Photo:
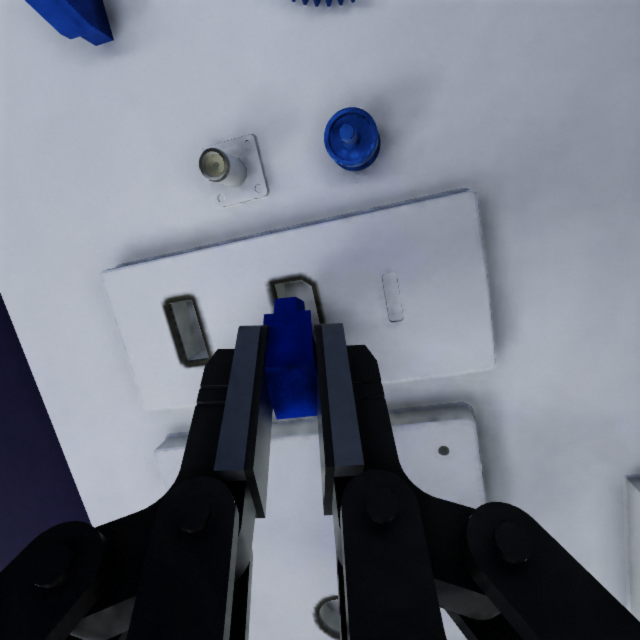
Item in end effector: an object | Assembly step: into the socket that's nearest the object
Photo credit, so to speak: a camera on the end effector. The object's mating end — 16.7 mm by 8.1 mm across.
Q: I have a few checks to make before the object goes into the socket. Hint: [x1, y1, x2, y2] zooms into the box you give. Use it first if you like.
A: [210, 210, 410, 410]
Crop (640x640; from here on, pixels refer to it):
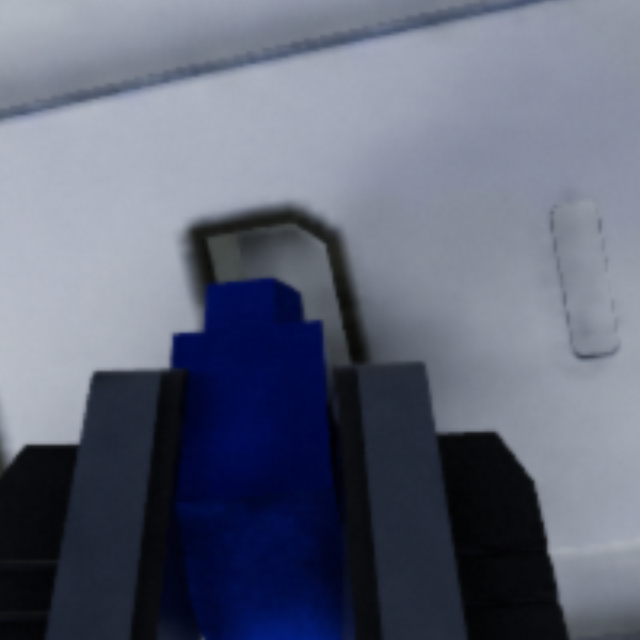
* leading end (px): (266, 349)
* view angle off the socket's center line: 19°
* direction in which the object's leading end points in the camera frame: [-0.06, -0.68, 0.73]
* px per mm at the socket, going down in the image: 10.3
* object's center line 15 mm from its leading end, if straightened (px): (221, 398)
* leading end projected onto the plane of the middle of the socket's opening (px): (282, 331)
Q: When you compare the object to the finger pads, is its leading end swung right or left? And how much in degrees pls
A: 1° left
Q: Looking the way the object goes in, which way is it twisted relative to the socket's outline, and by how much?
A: Clockwise, 8°
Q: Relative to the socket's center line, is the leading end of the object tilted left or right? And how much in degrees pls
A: 12° left
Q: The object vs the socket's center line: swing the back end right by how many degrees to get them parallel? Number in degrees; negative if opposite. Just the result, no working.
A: -12
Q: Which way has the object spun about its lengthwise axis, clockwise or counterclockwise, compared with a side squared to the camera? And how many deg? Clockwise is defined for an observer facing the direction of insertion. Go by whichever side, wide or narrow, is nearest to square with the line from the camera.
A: 8° counterclockwise
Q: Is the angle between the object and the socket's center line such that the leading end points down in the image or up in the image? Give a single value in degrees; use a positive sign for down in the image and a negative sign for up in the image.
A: -28
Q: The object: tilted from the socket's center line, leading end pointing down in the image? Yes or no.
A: no
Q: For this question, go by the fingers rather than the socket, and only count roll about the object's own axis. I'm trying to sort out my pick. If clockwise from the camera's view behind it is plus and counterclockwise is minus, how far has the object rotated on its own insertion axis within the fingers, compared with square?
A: -6°
